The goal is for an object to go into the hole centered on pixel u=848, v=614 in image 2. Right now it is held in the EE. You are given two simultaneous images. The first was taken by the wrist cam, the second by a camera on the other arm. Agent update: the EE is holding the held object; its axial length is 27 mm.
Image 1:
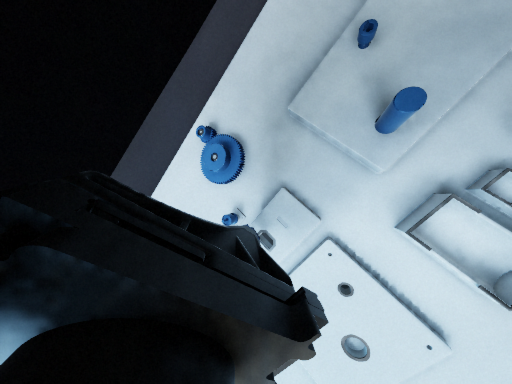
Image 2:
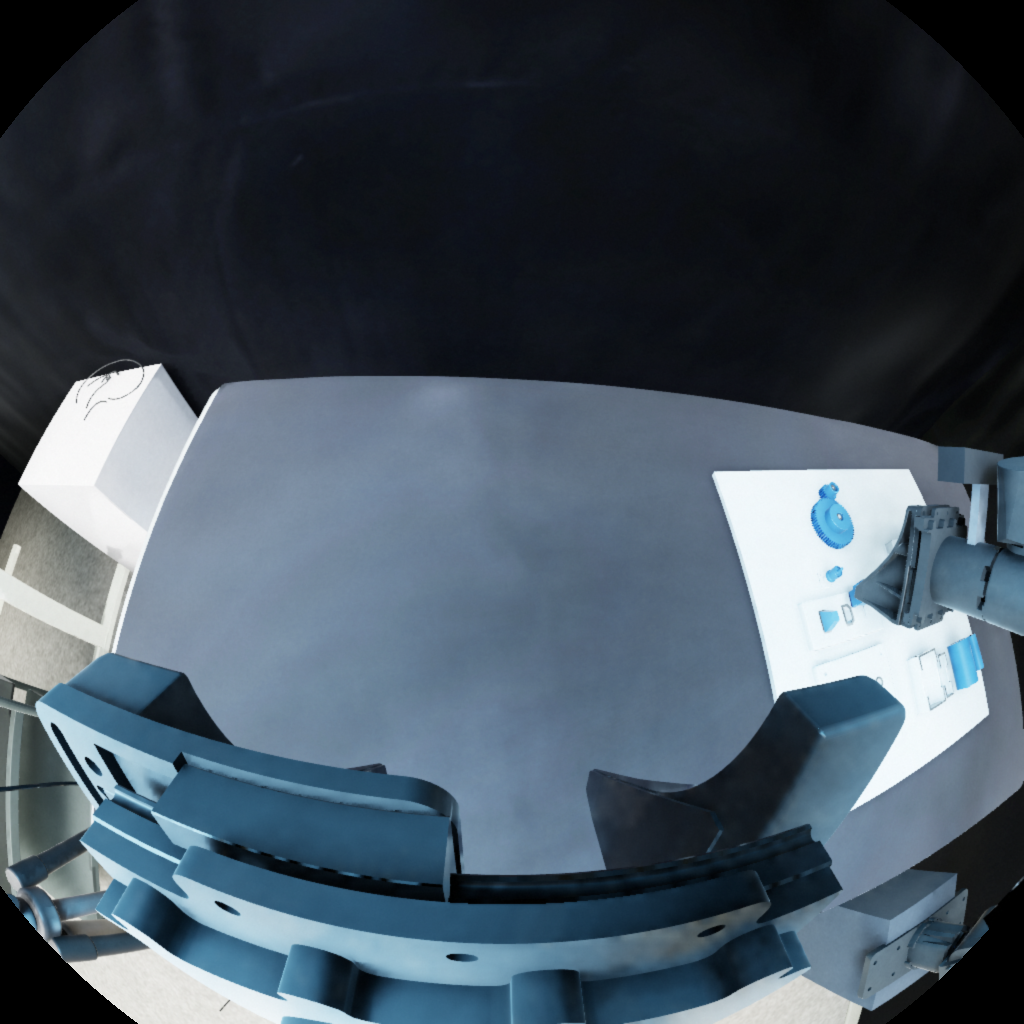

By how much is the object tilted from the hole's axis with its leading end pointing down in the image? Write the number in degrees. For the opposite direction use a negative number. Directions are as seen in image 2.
3
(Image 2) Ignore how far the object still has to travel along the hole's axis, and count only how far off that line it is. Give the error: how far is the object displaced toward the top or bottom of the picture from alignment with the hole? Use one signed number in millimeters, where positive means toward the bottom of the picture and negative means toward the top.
-12 mm
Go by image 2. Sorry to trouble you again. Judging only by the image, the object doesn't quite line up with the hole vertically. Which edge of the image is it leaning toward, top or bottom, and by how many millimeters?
Top, 12 mm
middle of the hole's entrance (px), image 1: (266, 239)
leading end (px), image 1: (253, 234)
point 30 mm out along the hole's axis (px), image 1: (255, 248)
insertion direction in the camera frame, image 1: [0.39, 0.02, 0.92]
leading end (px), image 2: (852, 600)
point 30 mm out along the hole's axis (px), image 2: (866, 604)
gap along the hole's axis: 12 mm
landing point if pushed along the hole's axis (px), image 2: (844, 604)
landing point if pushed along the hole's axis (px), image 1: (258, 231)
